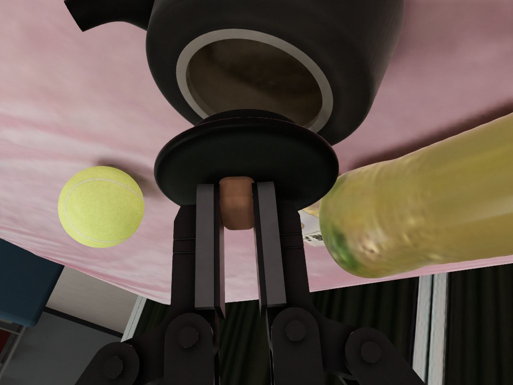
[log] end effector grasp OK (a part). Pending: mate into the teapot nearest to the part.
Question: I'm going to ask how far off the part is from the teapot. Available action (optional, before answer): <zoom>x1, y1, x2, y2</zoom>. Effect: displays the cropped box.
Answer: <zoom>120, 0, 390, 270</zoom>
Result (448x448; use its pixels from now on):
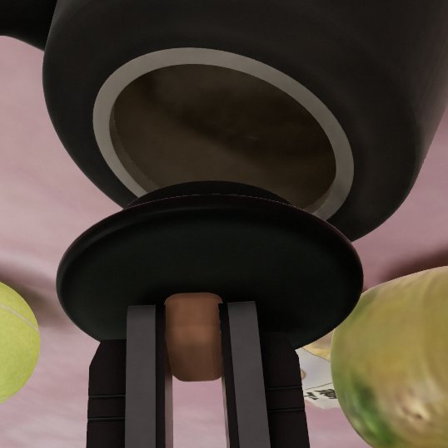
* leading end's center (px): [209, 245]
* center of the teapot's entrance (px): [220, 158]
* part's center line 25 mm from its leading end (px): [212, 353]
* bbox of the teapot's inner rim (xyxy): [109, 64, 336, 230]
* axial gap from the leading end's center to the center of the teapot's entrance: 21.2 mm
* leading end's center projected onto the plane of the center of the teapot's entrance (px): [233, 168]
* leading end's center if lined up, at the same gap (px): [195, 235]
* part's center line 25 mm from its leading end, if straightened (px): [176, 350]
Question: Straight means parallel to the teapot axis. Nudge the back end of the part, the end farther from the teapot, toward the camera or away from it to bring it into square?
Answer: Away from it
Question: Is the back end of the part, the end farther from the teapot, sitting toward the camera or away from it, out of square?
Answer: Toward the camera
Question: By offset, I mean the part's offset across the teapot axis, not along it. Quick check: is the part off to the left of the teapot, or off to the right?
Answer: It's off to the right.
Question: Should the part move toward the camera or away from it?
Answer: toward
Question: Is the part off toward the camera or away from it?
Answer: away
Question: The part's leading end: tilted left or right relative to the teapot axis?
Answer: left
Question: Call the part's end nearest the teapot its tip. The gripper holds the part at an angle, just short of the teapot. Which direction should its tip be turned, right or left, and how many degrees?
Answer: Right, 15.4 degrees
